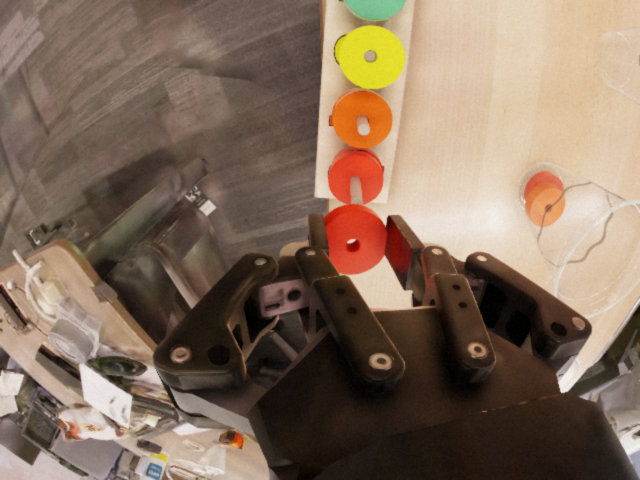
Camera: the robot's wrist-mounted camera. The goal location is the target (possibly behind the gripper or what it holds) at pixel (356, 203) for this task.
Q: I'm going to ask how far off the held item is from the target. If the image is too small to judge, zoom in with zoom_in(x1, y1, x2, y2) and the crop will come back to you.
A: zoom_in(290, 190, 390, 290)
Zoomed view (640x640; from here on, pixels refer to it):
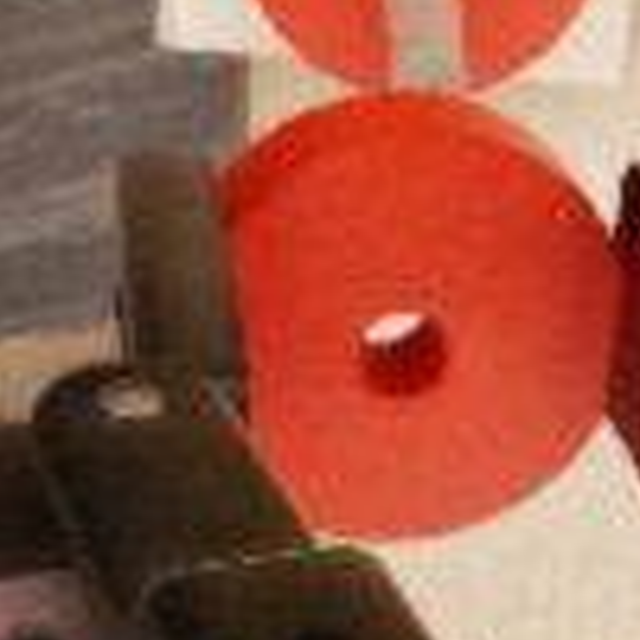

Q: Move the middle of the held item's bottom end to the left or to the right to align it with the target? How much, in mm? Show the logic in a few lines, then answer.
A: Leading end at (388, 294), target at (427, 86)
Gap along the axis ≈ 20.4 mm
Pushed straight on, it lands at (384, 171)
Its miss has a component of 46.6 px to the left
Scale that way ≈ 10.99 px/mm
Offset = 46.6 / 10.99 = 4.2 mm
Answer: right, 4.2 mm

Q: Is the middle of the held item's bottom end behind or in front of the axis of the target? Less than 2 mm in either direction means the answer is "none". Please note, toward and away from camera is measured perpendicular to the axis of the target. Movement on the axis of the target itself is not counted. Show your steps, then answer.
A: Leading end at (388, 294), target at (427, 86)
Gap along the axis ≈ 20.4 mm
Pushed straight on, it lands at (384, 171)
Its miss has a component of 82.7 px away from the viewer
Scale that way ≈ 9.63 px/mm
Offset = 82.7 / 9.63 = 8.6 mm
Answer: behind

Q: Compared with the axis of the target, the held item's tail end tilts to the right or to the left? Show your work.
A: Leading end at (388, 294)
10 mm back along its center line: (410, 349)
If it were straight, that would be at (390, 363)
The difference has a component of 20.7 px to the right
At about 12.56 px/mm, that's 20.7 / 12.56 = 1.6 mm
Its tail end leans asin(1.6 / 10) = 9° that way, so its leading end points to the left
Answer: right

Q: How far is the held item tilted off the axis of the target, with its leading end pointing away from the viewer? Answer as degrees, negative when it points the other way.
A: 7
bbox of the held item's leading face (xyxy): [170, 88, 601, 481]
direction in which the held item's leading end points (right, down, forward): [-0.09, -0.45, 0.89]
